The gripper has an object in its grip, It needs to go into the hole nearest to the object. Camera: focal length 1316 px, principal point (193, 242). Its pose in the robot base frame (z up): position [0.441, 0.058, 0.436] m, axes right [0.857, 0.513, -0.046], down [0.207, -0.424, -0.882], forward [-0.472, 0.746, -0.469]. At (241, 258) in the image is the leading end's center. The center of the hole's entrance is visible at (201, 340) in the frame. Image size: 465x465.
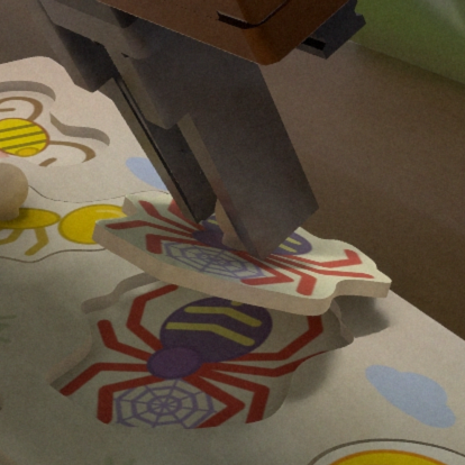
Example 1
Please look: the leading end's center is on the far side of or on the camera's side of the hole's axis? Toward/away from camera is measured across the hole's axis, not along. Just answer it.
Far side

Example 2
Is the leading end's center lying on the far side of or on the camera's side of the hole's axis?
Far side

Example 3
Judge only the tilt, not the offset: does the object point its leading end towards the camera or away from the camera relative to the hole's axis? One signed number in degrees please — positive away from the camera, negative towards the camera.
-13

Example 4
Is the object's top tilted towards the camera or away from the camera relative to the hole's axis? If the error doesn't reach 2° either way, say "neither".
Away
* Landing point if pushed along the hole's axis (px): (243, 325)

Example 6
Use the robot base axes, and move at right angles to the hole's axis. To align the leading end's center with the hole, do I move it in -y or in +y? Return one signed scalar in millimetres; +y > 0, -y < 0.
-8.9
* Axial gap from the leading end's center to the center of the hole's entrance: 16.1 mm
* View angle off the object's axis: 75°
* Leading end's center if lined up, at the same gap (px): (197, 272)
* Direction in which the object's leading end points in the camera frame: [-0.25, 0.94, 0.25]

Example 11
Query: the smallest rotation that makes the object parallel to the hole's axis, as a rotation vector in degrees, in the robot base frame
[20, -8, 0]

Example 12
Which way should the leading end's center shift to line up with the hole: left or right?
Left

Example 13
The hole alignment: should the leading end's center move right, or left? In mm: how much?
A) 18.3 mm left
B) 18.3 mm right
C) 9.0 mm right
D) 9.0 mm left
D

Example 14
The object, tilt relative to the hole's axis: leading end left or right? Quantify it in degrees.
17° left

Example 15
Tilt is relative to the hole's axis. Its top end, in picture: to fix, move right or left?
left
